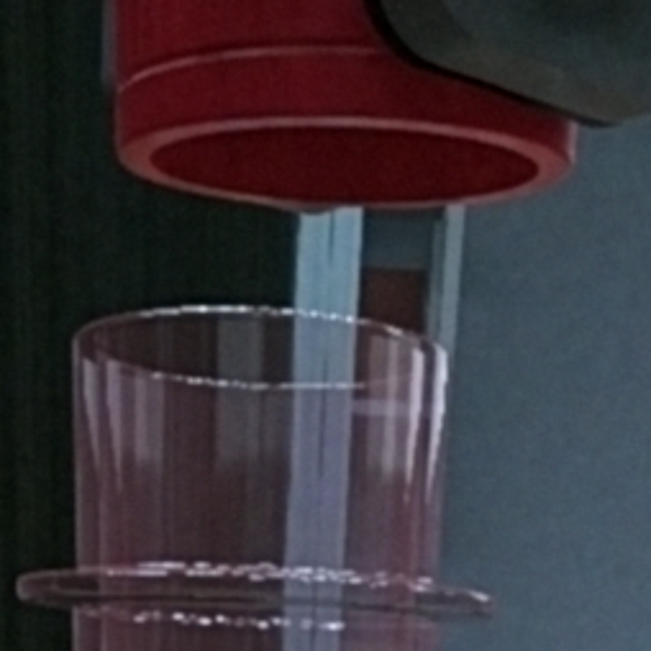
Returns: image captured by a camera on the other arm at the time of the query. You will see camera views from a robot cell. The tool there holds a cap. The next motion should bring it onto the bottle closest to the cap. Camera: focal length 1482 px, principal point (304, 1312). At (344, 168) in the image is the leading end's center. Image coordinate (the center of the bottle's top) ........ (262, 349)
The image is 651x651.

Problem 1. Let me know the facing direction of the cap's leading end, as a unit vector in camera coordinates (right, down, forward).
[-0.03, 0.88, 0.48]
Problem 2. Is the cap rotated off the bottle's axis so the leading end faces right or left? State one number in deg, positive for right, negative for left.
1
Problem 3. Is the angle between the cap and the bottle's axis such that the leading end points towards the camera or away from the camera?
Away
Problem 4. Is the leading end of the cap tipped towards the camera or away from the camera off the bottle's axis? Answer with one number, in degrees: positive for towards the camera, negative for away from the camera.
-6
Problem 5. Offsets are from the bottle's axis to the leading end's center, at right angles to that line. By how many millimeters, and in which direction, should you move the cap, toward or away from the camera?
2.9 mm toward the camera
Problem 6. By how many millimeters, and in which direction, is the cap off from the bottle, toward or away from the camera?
2.9 mm away from the camera
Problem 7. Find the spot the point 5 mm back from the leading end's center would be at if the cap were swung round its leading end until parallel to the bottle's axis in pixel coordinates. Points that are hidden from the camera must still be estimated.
(348, 73)
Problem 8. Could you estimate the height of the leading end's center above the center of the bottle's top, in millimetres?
10.8 mm
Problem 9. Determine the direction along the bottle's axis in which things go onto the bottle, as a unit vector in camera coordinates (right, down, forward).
[-0.05, 0.92, 0.38]
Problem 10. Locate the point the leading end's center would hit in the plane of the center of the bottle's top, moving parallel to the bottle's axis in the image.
(334, 363)
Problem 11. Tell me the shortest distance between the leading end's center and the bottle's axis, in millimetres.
5.6 mm
